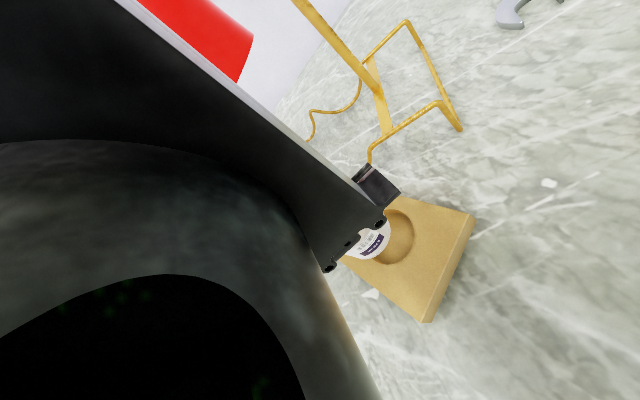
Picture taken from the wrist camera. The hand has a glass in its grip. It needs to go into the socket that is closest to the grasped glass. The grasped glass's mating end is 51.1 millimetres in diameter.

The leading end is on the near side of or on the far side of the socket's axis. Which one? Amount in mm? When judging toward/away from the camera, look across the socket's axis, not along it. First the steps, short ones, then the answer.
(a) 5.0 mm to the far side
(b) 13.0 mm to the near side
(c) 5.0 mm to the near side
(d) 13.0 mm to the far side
Leading end at (367, 234), socket at (386, 235)
Gap along the axis ≈ 10.9 mm
Pushed straight in, it lands at (373, 237)
Its miss has a component of 11.6 px to the far side
Scale that way ≈ 0.89 px/mm
Offset = 11.6 / 0.89 = 13.0 mm
So: d

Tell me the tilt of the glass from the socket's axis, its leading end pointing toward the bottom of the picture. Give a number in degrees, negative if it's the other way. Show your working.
Leading end at (367, 234)
10 mm back along its center line: (361, 230)
If it were straight, that would be at (361, 232)
The difference has a component of 1.5 px toward the top of the picture
At about 1.06 px/mm, that's 1.5 / 1.06 = 1.4 mm
Its rear end leans asin(1.4 / 10) = 8° that way, so its leading end points toward the bottom of the picture
So: 8

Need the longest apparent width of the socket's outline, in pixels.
56 px

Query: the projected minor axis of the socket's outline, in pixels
50 px

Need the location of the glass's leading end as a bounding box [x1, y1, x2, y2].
[347, 211, 391, 259]

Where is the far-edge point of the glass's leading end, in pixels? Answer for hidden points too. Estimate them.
(350, 227)

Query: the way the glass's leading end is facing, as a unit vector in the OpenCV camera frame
[0.68, 0.45, 0.58]
